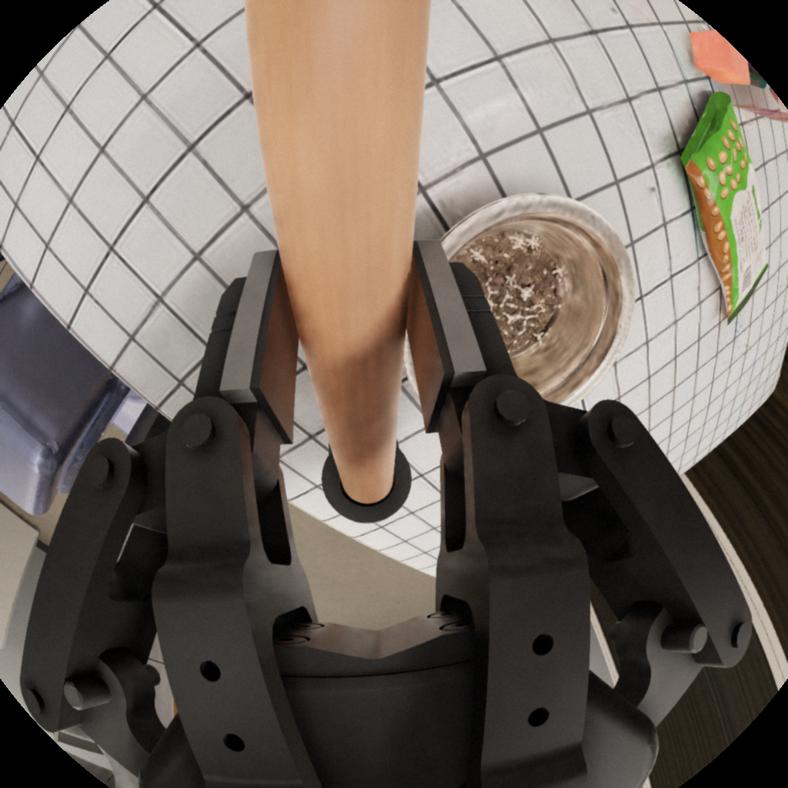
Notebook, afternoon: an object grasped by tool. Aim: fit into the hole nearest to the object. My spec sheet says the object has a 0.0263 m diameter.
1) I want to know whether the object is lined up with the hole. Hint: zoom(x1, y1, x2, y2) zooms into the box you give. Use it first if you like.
zoom(280, 370, 440, 530)
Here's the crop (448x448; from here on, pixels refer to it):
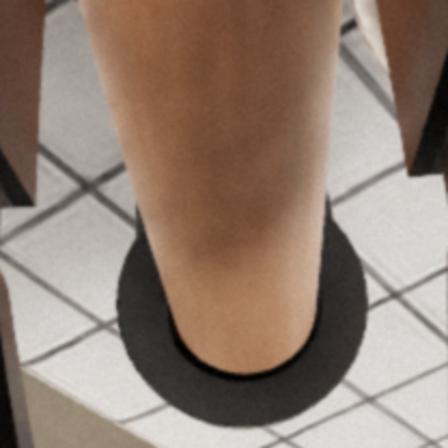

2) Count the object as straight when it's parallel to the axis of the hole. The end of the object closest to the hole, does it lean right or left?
It leans right.

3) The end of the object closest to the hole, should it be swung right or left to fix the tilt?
It should be swung left.

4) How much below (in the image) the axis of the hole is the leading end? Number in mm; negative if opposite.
2.1

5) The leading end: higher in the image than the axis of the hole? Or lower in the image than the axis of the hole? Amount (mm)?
Lower, 2.1 mm

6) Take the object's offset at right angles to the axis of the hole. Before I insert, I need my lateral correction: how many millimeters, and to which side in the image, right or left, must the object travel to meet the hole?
0.6 mm, left

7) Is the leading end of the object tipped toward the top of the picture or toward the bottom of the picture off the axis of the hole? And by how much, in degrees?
Down, 11.0°

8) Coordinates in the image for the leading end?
(245, 309)

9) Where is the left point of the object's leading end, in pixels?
(176, 308)

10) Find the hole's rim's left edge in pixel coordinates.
(161, 298)

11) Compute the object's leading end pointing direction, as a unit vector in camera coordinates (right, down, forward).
[-0.03, 0.56, 0.83]

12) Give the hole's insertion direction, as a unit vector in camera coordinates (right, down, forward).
[-0.07, 0.39, 0.92]

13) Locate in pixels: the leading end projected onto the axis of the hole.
(242, 298)

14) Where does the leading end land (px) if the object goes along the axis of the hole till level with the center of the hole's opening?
(245, 312)
